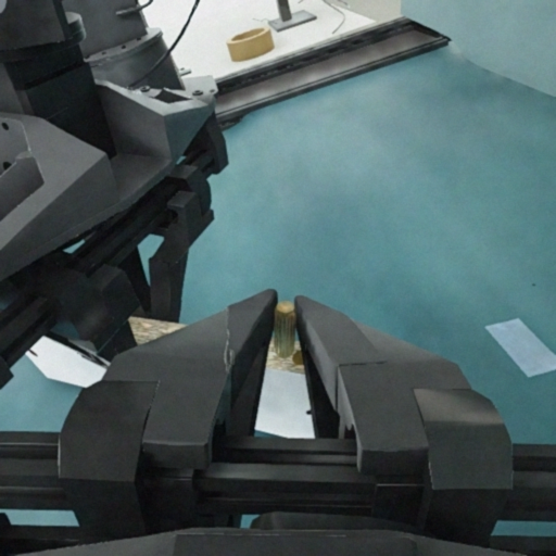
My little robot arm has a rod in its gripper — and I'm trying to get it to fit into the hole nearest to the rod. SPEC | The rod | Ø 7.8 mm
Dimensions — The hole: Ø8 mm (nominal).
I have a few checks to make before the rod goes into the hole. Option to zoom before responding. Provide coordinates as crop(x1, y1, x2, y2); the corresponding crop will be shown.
crop(240, 290, 350, 400)
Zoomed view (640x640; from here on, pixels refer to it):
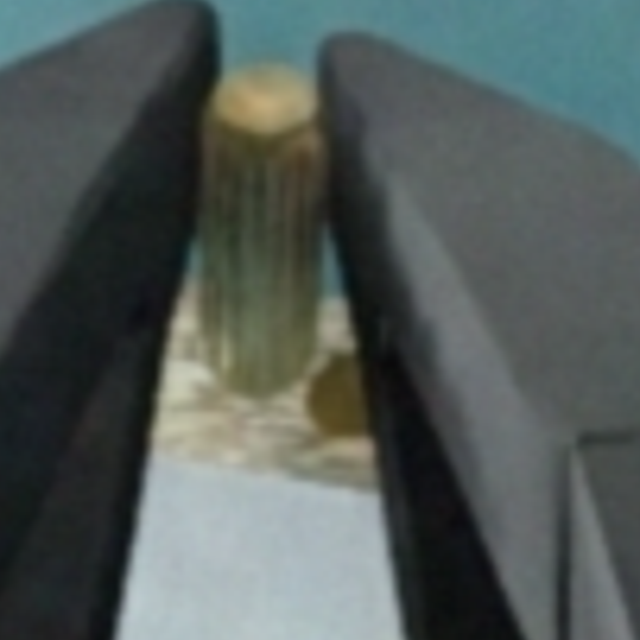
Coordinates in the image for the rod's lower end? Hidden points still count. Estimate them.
x=256, y=368
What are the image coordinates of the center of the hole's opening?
x=362, y=393
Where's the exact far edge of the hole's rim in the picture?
x=346, y=352
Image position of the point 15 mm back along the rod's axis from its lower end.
x=262, y=209
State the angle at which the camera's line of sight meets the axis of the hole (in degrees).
43
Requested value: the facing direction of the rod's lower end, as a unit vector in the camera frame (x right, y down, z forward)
[-0.02, 0.76, 0.65]
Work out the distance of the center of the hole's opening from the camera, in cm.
18.2 cm
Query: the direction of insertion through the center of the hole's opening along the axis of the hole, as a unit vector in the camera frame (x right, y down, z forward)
[0.26, 0.75, 0.60]
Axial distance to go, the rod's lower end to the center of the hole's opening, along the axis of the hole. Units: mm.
6.3 mm
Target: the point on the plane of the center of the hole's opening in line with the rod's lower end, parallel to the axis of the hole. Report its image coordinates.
x=280, y=429
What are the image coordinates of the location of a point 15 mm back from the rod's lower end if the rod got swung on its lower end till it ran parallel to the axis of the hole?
x=196, y=209
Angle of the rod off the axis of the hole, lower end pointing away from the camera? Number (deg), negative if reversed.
6
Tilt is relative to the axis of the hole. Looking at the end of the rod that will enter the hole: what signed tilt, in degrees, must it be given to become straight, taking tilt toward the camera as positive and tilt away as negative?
6°
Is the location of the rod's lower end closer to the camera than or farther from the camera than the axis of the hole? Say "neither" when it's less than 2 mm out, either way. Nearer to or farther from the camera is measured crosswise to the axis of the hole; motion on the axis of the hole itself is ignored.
neither
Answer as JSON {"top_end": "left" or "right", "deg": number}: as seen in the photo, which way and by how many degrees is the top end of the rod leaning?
{"top_end": "right", "deg": 15}
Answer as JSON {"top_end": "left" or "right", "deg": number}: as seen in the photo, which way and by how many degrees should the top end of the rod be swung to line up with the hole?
{"top_end": "left", "deg": 15}
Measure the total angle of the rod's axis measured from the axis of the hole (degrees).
16
